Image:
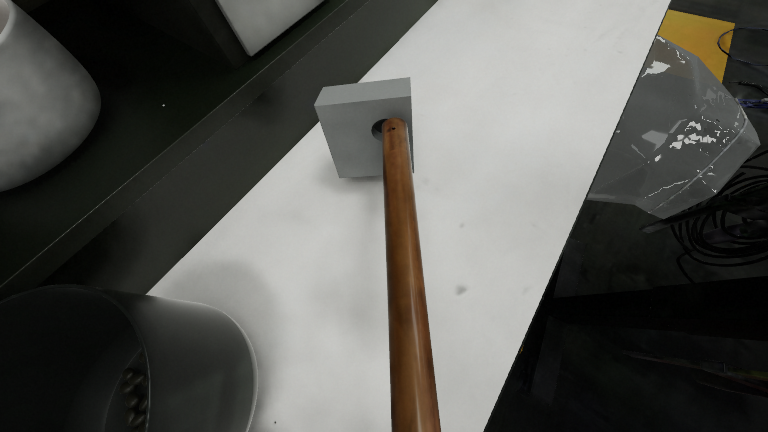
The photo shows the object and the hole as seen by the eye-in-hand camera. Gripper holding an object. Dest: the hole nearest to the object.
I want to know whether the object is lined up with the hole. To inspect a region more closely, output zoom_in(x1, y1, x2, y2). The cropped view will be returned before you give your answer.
zoom_in(320, 50, 440, 170)
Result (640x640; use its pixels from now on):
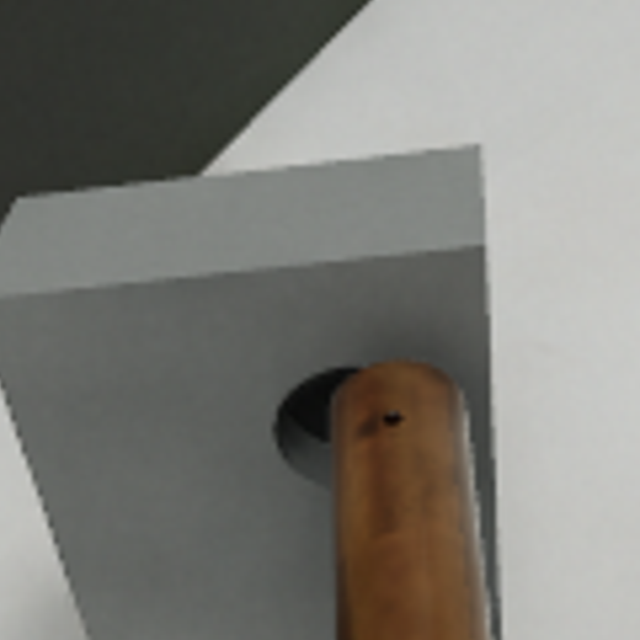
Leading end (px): [396, 400]
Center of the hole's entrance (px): [357, 431]
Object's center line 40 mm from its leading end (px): [410, 601]
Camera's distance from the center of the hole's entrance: 17.3 cm
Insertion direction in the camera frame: [0.05, -0.76, 0.64]
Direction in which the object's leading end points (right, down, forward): [-0.01, -0.76, 0.65]
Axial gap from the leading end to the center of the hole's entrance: 2 mm
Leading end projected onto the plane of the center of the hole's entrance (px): [396, 390]
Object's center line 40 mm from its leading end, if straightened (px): [388, 602]
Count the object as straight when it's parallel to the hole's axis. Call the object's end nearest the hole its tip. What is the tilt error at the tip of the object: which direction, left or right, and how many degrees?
Left, 3.2°
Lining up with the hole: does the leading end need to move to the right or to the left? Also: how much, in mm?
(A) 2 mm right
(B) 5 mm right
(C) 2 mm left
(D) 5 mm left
D
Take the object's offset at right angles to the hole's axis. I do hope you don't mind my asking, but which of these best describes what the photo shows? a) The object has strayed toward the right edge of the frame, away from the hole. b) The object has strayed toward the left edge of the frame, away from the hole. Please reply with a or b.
a
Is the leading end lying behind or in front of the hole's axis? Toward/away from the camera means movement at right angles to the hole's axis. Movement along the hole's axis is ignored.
In front
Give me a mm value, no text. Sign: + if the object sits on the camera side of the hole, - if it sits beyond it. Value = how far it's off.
6
